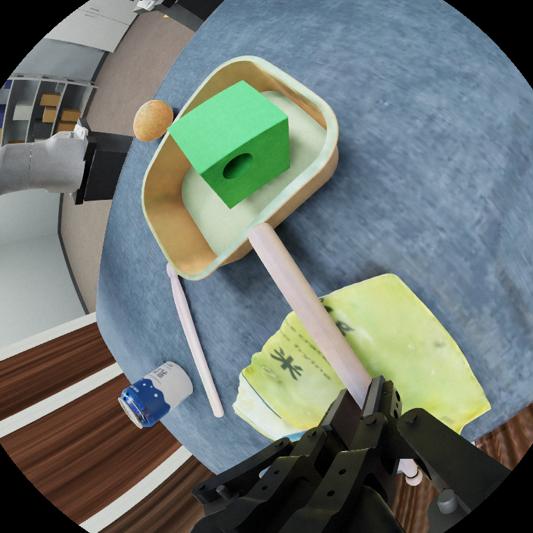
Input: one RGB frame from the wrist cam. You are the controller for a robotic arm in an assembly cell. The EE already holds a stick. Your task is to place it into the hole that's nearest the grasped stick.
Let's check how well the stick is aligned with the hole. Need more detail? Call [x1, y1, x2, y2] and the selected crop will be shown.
[130, 100, 350, 320]
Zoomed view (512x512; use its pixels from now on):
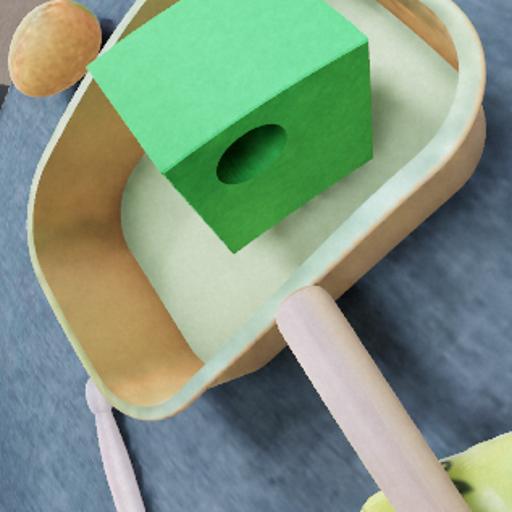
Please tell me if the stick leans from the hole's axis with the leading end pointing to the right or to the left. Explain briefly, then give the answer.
Leading end at (294, 297)
50 mm back along its center line: (409, 468)
If it were straight, that would be at (415, 463)
The difference has a component of 6.2 px to the left
At about 4.23 px/mm, that's 6.2 / 4.23 = 1.5 mm
Its rear end leans asin(1.5 / 50) = 2° that way, so its leading end points to the right
=> Right
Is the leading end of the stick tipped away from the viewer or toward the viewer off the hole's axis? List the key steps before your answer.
If it were straight, the stick would be seen about 74° from end-on
It's seen about 70° from end-on
Its rear end leans 74 - 70 = 4° toward the viewer, so its leading end points away from the viewer
=> Away
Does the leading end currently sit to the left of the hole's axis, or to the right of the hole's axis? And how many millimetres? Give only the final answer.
13.4 mm left
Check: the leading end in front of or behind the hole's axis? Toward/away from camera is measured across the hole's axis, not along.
Behind
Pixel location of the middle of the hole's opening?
(252, 155)
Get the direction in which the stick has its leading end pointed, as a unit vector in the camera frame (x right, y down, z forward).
[-0.54, -0.82, 0.17]
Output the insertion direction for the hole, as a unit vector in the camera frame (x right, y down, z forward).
[-0.58, -0.81, 0.11]
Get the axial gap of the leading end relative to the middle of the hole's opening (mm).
34.4
